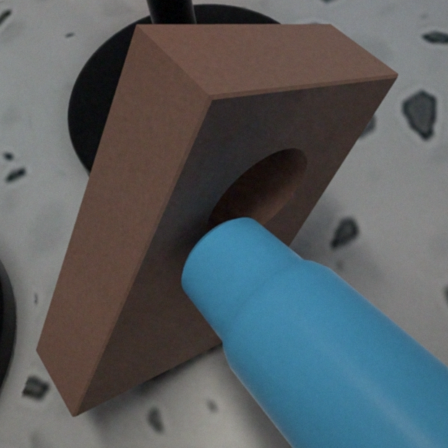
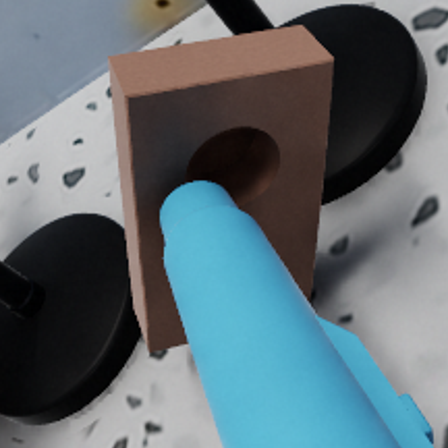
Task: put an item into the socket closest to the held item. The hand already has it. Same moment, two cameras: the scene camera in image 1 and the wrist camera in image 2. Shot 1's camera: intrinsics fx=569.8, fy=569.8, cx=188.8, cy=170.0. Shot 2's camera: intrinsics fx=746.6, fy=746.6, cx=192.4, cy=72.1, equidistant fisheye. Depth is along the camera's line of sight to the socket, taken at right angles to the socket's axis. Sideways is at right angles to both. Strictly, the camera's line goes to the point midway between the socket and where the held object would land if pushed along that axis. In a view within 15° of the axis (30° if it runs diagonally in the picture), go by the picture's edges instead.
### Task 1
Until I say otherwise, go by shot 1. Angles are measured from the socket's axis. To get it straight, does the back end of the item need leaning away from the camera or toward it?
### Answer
Away from the camera
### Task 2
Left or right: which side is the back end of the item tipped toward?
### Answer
Right
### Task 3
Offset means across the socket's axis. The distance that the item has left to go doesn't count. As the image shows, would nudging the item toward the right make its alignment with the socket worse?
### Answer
No
